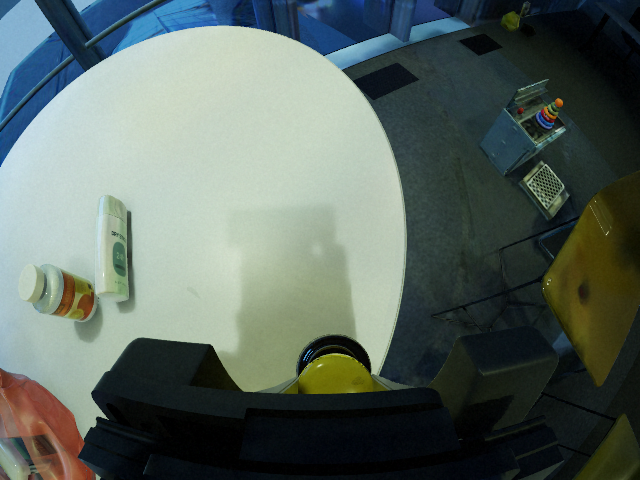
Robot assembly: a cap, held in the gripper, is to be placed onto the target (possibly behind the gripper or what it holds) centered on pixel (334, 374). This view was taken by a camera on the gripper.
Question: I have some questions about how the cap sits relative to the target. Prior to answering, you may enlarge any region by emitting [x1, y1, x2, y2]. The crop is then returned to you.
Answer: [270, 300, 410, 440]
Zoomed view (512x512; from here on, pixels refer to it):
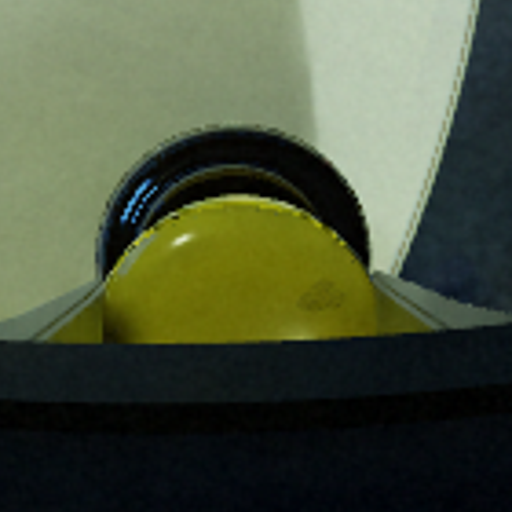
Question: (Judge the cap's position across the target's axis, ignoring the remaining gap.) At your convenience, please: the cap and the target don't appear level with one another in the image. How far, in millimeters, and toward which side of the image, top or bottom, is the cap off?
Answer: Toward the bottom, 7.2 mm
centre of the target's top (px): [234, 272]
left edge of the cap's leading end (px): [105, 322]
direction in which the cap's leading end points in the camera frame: [0.04, 0.28, 0.96]
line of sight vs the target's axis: 6°
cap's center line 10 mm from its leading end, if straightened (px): [239, 333]
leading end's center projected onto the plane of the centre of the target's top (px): [238, 316]
